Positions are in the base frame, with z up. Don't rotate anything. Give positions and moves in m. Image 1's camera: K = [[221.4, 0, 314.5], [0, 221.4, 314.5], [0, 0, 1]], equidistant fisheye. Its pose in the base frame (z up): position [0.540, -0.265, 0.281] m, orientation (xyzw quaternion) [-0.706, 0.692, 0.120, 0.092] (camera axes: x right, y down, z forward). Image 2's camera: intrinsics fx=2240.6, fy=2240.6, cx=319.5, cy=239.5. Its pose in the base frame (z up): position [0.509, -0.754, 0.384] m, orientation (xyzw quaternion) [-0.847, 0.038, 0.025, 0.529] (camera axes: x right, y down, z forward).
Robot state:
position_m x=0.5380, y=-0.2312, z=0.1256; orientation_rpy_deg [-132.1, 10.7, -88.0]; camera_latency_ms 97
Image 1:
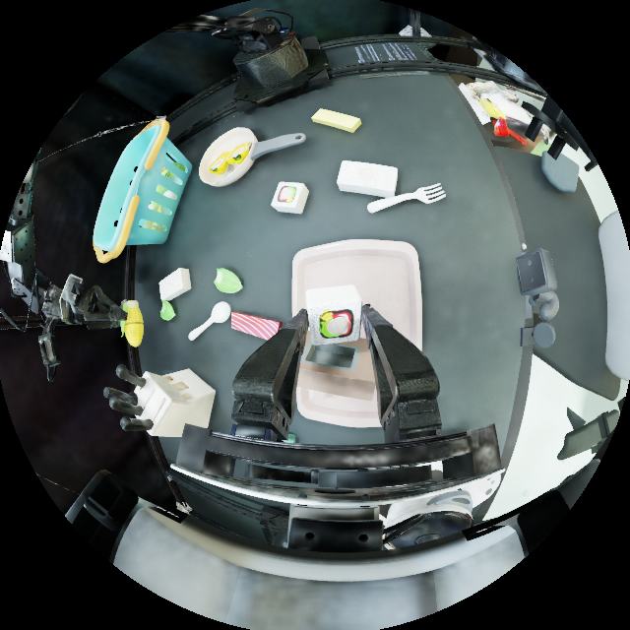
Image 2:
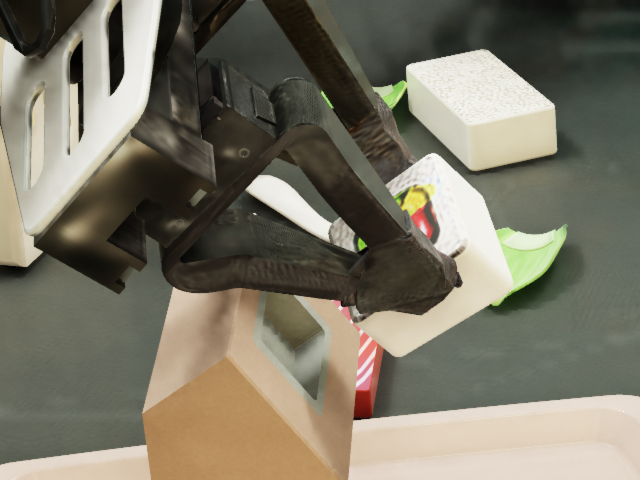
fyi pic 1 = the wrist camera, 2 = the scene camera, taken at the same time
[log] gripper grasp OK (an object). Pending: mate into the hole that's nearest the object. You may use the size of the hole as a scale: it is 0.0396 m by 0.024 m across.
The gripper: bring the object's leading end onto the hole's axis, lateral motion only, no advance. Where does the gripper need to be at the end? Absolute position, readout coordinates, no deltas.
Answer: x=0.5387, y=-0.2275, z=0.1251

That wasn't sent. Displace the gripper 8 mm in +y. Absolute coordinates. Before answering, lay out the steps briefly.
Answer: Now at x=0.5380, y=-0.2312, z=0.1256
Move by x=0.0000, y=0.0080, z=0.0000
x: 0.5380 + 0.0000 = 0.5380
y: -0.2312 + 0.0080 = -0.2232
z: 0.1256 + 0.0000 = 0.1256
Final answer: x=0.5380, y=-0.2232, z=0.1256
